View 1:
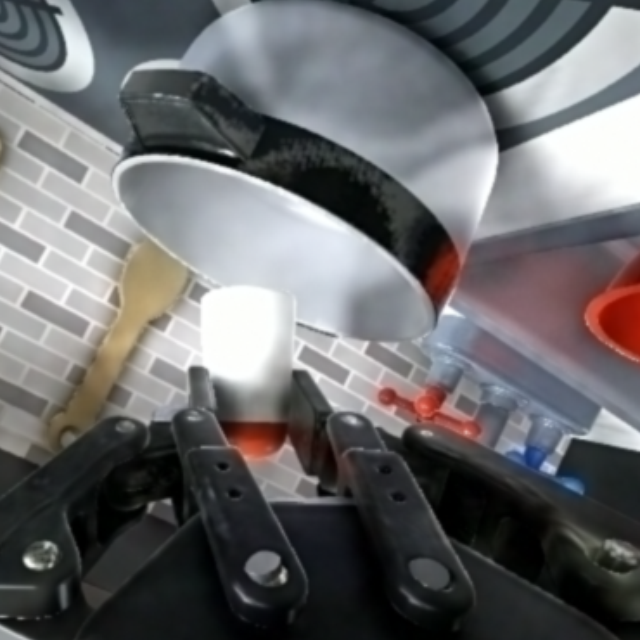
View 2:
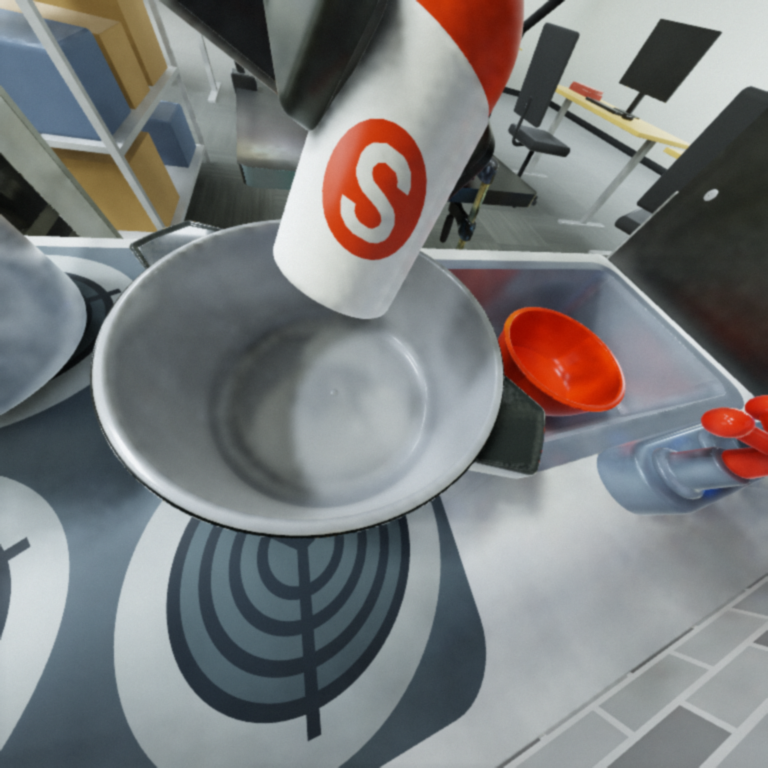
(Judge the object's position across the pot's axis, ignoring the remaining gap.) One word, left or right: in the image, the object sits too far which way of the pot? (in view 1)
right
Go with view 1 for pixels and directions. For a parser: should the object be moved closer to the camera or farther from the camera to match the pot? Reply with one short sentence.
It should be moved farther from the camera.
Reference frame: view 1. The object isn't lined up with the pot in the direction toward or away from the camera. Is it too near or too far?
Too near
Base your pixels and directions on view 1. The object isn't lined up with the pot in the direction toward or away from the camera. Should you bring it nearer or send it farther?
Farther
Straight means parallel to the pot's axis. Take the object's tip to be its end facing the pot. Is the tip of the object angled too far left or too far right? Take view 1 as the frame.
Too far left
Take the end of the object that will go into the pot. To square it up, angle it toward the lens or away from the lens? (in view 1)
Toward the lens
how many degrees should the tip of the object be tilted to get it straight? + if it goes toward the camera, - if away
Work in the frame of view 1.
+3°
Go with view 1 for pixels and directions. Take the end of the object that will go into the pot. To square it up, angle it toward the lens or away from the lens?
Toward the lens
